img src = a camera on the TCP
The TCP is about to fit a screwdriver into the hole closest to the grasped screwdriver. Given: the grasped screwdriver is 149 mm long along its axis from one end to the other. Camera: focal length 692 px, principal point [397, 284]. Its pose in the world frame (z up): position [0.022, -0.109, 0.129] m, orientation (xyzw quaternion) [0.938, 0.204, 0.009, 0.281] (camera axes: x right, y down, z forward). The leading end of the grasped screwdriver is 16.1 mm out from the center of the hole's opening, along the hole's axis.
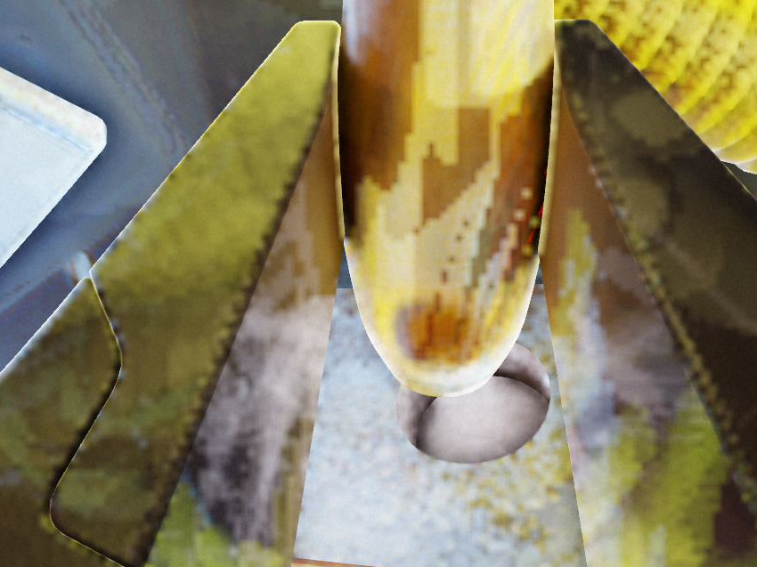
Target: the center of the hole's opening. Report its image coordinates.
[471, 395]
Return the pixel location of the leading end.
[445, 368]
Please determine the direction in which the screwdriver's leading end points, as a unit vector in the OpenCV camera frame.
[0.05, 0.78, 0.62]
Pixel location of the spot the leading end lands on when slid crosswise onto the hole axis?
[449, 334]
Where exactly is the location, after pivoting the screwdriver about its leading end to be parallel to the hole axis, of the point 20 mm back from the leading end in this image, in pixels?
[405, 267]
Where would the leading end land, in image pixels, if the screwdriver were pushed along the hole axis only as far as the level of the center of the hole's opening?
[468, 427]
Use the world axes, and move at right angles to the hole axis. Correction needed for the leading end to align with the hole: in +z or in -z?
-z
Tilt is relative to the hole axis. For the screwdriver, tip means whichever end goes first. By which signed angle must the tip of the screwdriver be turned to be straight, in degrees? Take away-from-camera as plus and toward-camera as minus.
+9.2°
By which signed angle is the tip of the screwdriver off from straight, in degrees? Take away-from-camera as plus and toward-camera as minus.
-9.2°
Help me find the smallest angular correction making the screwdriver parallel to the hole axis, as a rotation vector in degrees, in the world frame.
[12, 4, 11]
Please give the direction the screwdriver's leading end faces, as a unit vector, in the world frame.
[0.42, -0.90, -0.11]
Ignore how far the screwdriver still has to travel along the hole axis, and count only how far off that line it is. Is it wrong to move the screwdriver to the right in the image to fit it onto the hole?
No
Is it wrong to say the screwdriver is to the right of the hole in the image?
Yes
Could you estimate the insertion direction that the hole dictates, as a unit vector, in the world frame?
[0.57, -0.76, -0.33]
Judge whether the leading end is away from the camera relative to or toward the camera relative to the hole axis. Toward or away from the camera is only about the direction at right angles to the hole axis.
Toward
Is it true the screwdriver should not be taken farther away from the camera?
No
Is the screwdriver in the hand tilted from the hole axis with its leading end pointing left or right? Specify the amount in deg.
14.8° left
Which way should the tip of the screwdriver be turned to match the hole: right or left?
Right
